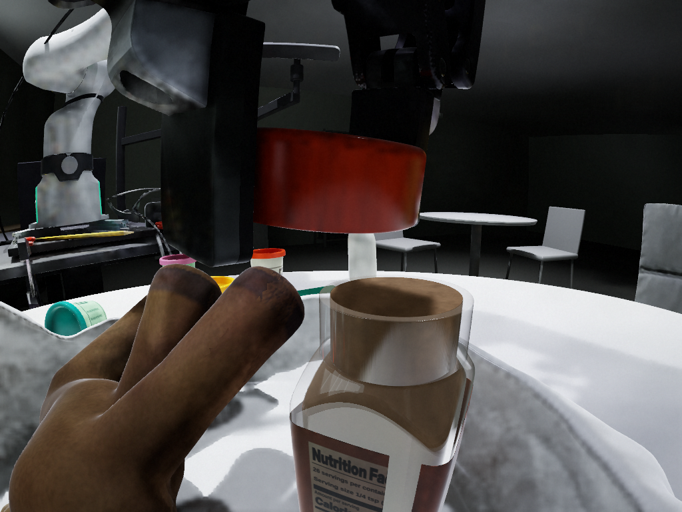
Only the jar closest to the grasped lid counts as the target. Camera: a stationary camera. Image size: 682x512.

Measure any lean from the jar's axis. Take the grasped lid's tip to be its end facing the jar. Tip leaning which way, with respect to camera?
Away from the camera.
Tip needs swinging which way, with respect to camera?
Toward the camera.
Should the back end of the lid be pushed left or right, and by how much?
Left, 7°
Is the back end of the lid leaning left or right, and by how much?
Right, 7°
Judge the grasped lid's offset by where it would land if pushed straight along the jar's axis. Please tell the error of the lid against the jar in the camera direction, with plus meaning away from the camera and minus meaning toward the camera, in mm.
-6.3 mm
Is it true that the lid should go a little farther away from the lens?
Yes
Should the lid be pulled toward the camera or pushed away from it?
pushed
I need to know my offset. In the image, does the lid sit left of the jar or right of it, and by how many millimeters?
Left of it, 18.7 mm
